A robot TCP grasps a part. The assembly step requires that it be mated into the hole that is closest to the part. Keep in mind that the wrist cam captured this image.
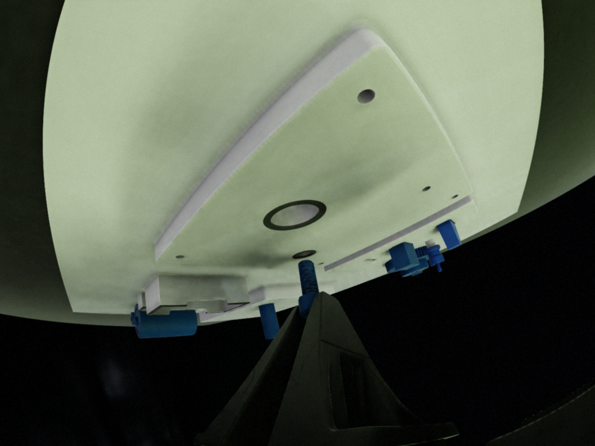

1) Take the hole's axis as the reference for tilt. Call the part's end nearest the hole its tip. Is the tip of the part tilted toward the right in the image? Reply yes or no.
yes
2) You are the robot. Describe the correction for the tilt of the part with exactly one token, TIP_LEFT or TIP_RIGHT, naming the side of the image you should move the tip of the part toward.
TIP_LEFT
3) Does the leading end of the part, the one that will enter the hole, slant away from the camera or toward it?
away
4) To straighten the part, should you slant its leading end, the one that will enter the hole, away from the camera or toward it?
toward
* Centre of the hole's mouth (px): [304, 254]
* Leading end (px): [305, 264]
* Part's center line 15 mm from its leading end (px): [310, 289]
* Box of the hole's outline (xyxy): [296, 251, 312, 257]
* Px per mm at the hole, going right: 1.9
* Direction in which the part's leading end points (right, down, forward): [-0.11, -0.70, 0.71]
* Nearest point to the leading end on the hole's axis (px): [306, 264]
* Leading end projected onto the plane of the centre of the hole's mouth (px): [303, 255]
